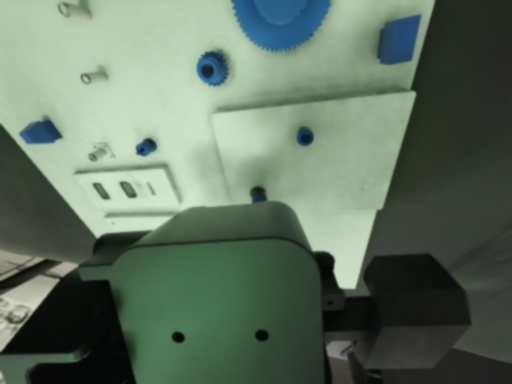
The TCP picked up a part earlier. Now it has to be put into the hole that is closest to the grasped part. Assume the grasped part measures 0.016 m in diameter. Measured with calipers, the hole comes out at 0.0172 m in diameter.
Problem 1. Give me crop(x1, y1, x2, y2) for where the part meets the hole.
crop(210, 160, 310, 260)
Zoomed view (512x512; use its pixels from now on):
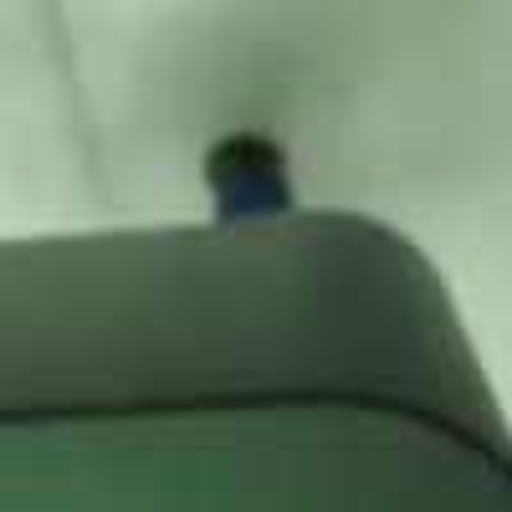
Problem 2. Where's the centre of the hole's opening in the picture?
[247, 171]
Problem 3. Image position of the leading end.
[254, 198]
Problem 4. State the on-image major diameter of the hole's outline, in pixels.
87
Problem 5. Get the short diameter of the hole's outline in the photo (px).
70
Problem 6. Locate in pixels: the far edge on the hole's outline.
[241, 205]
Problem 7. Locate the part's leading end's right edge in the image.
[294, 203]
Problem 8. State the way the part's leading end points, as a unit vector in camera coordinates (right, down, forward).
[0.02, -0.64, 0.77]
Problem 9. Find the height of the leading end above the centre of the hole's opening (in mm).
3.3
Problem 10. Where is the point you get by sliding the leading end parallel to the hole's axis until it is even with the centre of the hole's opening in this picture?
[255, 188]
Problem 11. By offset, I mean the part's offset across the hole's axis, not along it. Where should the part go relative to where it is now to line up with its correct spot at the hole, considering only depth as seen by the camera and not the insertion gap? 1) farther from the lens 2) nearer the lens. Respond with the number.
2
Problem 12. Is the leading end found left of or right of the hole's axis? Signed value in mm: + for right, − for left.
2.3
